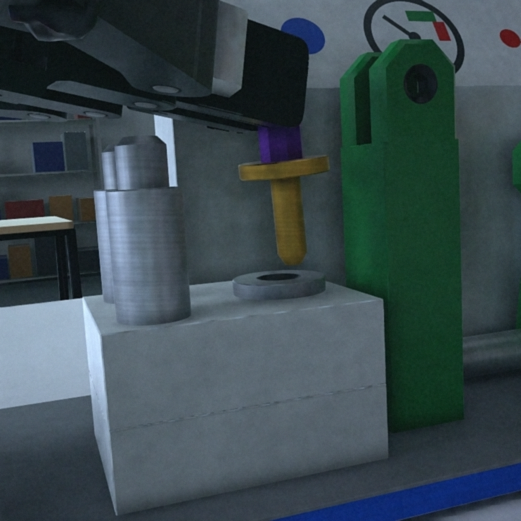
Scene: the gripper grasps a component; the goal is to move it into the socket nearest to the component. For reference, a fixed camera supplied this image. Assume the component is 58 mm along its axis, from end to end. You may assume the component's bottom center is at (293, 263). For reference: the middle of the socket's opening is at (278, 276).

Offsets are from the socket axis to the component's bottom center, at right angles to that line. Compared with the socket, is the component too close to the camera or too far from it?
Too close
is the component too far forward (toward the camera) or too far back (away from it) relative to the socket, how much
too far forward, 5.0 mm
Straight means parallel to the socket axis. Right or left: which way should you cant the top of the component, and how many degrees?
Right, 3 degrees
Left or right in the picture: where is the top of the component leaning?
Left
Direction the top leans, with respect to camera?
Toward the camera.
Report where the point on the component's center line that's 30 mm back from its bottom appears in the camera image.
(282, 152)
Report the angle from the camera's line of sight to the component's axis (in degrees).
79°
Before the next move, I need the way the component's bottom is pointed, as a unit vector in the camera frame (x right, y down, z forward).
[0.11, 0.98, 0.18]
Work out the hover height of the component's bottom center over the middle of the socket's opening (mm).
4.3 mm
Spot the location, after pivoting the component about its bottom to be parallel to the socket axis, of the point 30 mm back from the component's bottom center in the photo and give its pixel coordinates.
(287, 151)
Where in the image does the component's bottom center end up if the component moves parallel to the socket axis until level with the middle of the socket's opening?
(294, 278)
